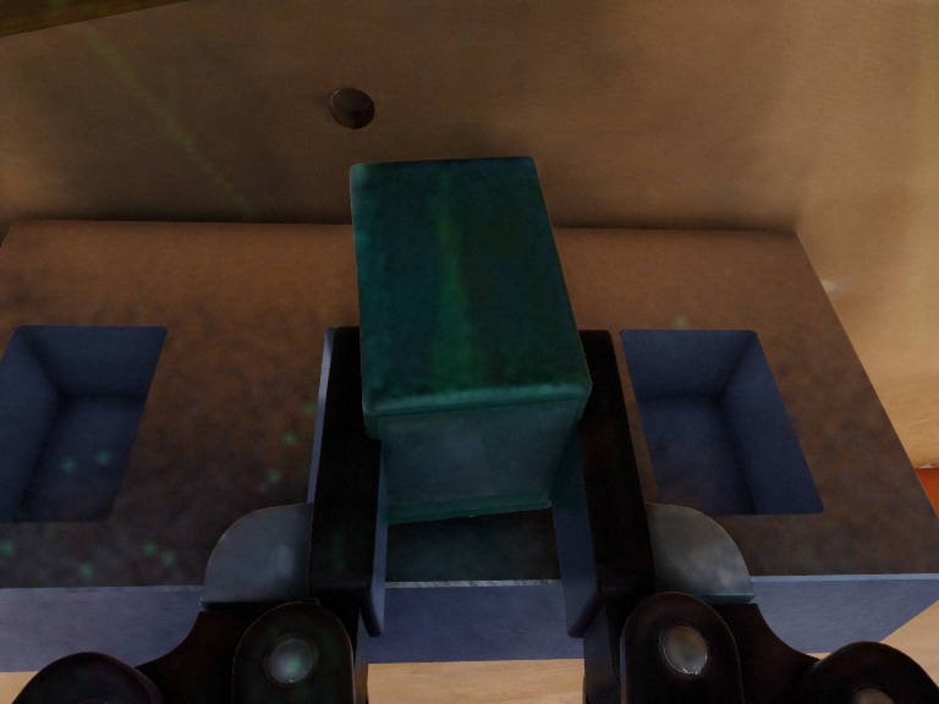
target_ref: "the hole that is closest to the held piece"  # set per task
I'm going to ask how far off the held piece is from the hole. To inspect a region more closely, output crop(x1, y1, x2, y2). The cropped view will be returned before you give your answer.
crop(140, 124, 720, 704)
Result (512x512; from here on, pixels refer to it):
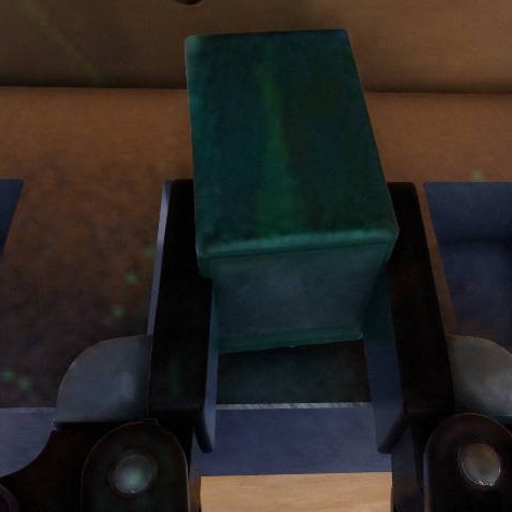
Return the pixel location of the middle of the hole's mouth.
(225, 255)
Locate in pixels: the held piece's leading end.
(275, 252)
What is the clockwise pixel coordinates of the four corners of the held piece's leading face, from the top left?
(200, 175), (328, 165), (364, 341), (212, 358)
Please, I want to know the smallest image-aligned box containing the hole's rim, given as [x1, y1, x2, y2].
[143, 179, 299, 349]
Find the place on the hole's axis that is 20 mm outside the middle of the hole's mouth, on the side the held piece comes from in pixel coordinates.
(222, 191)
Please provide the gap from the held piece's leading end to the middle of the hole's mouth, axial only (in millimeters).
5 mm
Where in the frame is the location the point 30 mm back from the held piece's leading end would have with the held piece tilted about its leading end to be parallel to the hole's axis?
(282, 143)
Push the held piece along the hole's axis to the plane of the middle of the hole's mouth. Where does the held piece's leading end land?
(274, 267)
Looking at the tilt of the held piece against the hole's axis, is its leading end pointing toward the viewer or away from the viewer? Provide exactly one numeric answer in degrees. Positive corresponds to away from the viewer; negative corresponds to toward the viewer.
5
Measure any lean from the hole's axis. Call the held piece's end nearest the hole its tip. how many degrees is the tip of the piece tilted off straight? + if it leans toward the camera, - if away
-5°
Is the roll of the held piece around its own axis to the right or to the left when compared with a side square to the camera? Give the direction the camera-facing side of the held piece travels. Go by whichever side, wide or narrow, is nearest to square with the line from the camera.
right
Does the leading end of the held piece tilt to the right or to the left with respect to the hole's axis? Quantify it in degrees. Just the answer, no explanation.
right, 1°
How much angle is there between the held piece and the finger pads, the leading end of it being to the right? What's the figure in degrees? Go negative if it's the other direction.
1
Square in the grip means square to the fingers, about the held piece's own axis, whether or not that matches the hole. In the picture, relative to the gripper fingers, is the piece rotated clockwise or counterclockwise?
It's rotated counterclockwise.
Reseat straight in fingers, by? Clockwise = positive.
+5°
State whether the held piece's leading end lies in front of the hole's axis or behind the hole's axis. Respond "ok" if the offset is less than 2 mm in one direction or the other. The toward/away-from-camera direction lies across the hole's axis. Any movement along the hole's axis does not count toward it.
in front
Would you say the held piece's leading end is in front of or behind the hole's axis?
in front
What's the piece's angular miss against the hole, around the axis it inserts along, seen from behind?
5 degrees counterclockwise
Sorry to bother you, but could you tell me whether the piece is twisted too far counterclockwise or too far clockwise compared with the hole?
Counterclockwise
